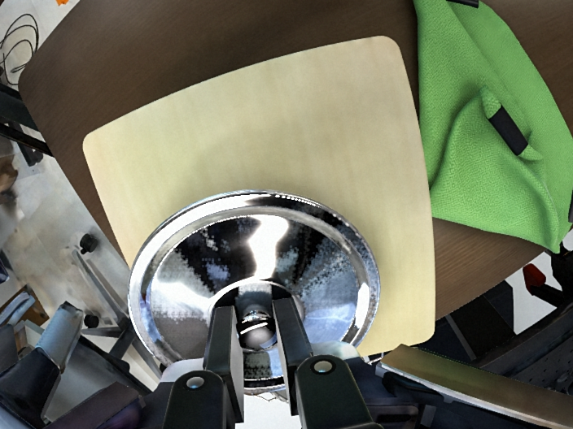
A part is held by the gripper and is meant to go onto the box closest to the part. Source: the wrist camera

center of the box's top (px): (268, 247)
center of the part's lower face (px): (255, 313)
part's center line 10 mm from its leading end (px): (257, 331)
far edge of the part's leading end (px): (236, 389)
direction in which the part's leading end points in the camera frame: [-0.07, -0.42, 0.91]
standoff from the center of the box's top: 28 mm
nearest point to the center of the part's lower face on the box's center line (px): (260, 279)
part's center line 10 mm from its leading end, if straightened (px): (251, 330)
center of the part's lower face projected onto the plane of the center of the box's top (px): (264, 277)

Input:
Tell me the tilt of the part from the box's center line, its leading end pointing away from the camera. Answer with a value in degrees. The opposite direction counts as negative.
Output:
-1

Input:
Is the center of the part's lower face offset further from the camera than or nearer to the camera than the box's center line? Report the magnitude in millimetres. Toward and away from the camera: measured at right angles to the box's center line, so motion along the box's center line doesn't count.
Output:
15 mm further

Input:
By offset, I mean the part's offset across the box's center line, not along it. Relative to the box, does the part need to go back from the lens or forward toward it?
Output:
Forward toward the lens, 15 mm.
